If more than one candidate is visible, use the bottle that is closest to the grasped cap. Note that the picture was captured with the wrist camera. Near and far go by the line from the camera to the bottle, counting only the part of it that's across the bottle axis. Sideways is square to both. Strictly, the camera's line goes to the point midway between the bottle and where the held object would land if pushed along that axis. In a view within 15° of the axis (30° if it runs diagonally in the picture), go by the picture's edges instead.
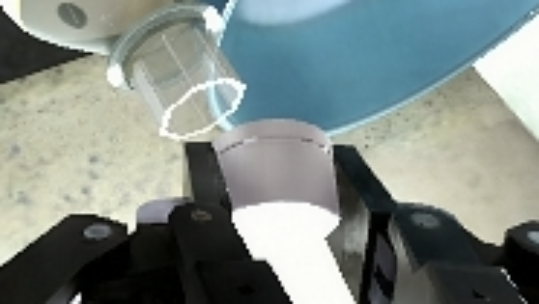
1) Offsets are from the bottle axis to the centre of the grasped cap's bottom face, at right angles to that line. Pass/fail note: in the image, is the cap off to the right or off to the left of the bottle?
Off to the right
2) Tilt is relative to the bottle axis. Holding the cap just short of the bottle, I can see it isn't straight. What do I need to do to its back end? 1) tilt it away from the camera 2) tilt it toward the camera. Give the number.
1
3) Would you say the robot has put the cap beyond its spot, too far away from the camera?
Yes
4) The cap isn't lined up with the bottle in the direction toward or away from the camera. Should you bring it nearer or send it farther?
Nearer
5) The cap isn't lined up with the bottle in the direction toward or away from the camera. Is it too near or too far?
Too far
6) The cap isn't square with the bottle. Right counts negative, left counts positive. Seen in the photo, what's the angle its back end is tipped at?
23.7°
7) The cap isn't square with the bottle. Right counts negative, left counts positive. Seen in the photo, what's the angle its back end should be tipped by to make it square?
-23.7°
